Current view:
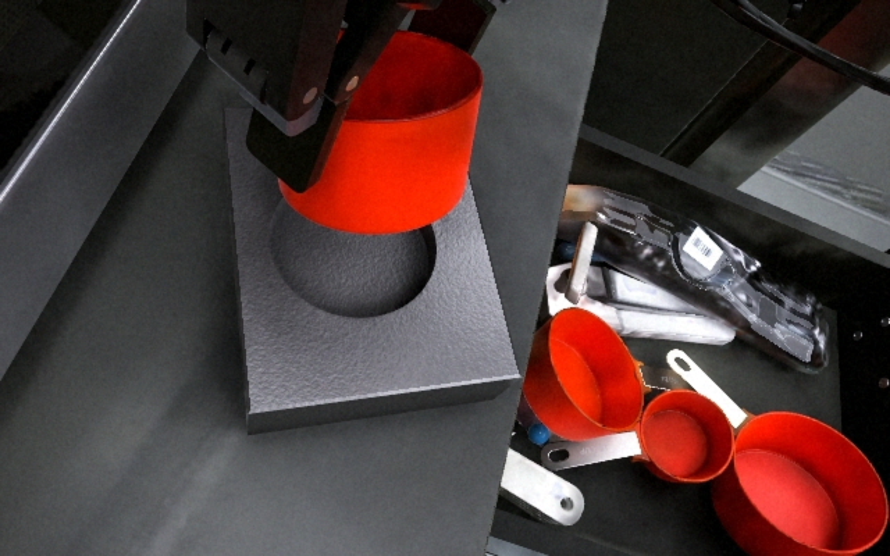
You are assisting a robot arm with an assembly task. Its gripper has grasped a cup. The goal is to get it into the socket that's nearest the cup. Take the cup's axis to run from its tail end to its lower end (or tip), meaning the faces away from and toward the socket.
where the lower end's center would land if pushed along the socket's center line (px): [356, 238]
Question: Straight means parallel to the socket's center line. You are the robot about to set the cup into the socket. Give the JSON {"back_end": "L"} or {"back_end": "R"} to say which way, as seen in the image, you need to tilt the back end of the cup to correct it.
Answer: {"back_end": "R"}
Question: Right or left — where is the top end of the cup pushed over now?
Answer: It is pushed over to the left.
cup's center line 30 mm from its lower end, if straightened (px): [391, 125]
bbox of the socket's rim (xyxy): [269, 169, 436, 317]
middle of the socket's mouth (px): [355, 240]
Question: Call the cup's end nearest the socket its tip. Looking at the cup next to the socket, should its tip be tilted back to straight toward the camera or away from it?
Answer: Its tip should be tilted back away from the camera.
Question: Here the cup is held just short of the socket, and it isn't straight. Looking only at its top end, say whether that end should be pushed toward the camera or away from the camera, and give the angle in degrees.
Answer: Toward the camera, 21°
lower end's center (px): [373, 182]
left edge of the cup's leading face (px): [284, 173]
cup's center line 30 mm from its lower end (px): [373, 97]
